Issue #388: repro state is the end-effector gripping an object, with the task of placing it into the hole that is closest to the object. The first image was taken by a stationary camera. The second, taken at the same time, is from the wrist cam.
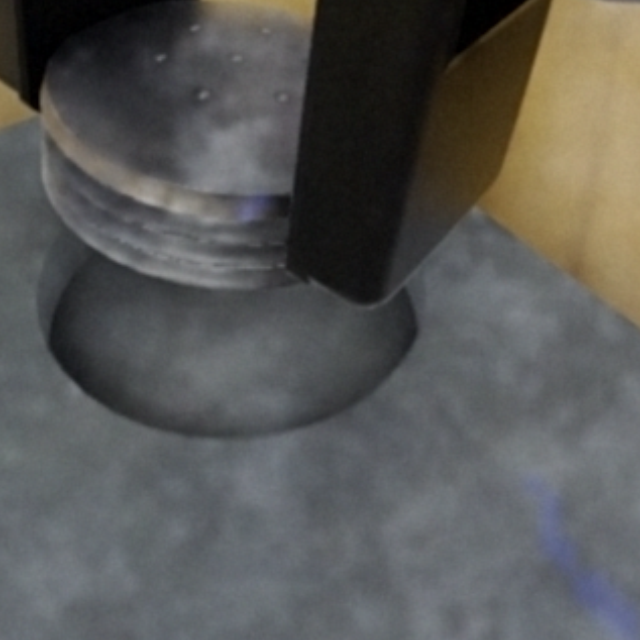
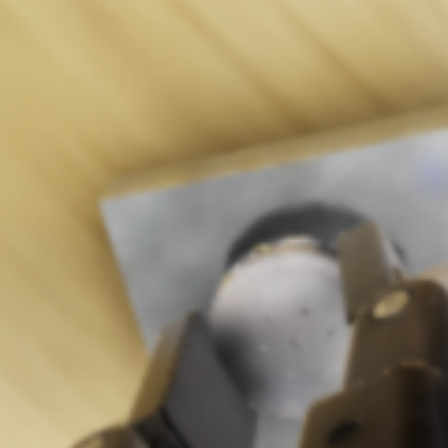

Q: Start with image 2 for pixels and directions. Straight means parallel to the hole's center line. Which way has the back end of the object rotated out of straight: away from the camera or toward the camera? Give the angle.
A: Toward the camera, 8°
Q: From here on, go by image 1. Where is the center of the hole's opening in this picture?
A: (230, 277)
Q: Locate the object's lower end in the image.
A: (221, 165)
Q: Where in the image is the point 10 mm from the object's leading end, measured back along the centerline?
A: (234, 64)
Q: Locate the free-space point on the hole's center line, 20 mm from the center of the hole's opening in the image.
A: (222, 98)
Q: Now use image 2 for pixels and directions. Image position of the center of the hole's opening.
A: (315, 293)
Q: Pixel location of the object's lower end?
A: (300, 320)
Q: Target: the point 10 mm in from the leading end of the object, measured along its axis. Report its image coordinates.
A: (297, 340)
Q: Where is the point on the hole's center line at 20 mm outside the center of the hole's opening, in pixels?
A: (309, 345)
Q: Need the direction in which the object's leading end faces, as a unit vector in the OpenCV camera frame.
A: [0.05, -0.05, 1.00]
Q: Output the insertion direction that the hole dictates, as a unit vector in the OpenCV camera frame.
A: [0.07, -0.19, 0.98]
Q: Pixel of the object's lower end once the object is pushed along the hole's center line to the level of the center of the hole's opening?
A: (304, 291)
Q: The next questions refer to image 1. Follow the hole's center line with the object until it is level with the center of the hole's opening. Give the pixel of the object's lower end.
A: (225, 263)
